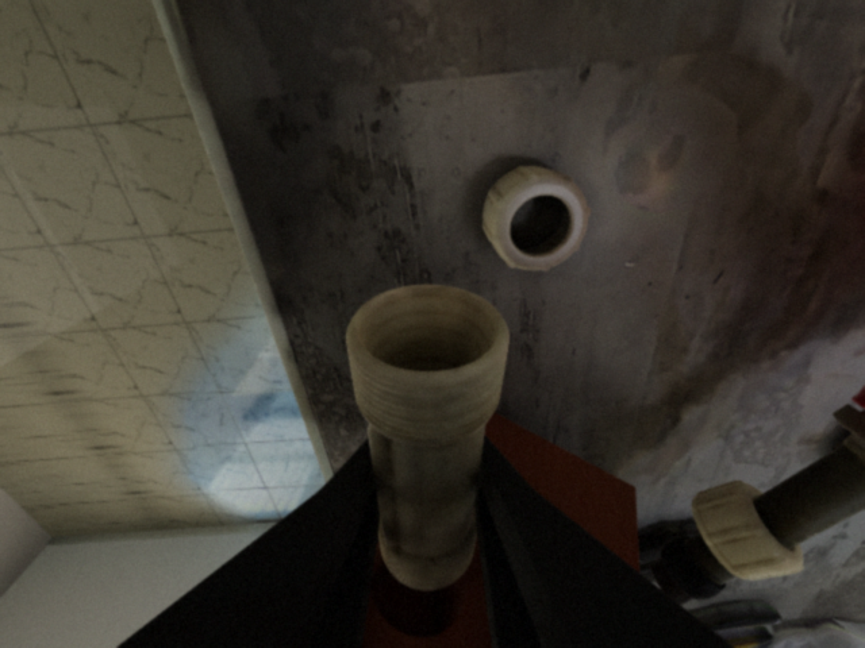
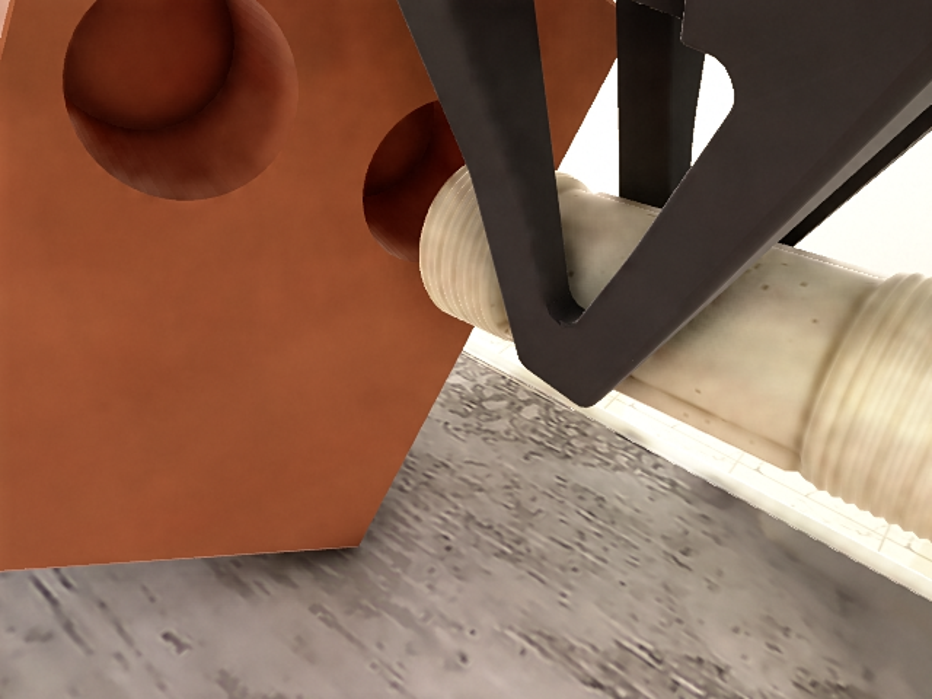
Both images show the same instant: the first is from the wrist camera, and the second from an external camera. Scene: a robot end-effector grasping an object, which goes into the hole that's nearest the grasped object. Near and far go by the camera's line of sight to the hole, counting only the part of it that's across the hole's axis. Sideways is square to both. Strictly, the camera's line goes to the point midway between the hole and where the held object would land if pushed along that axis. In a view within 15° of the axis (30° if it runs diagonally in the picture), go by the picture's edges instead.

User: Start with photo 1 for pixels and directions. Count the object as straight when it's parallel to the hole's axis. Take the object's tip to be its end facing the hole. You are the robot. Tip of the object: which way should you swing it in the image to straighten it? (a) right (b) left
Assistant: b
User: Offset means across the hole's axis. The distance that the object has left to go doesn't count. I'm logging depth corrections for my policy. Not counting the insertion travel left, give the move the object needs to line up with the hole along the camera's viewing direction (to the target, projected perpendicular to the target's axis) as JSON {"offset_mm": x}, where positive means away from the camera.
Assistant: {"offset_mm": -4}
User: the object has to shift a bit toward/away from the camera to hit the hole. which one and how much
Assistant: toward, 4 mm
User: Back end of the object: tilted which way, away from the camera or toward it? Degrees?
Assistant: Toward the camera, 12°
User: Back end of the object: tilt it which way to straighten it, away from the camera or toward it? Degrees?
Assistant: Away from the camera, 12°
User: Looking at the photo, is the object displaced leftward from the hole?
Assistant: Yes
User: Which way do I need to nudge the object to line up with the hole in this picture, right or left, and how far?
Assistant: Right, 2 mm
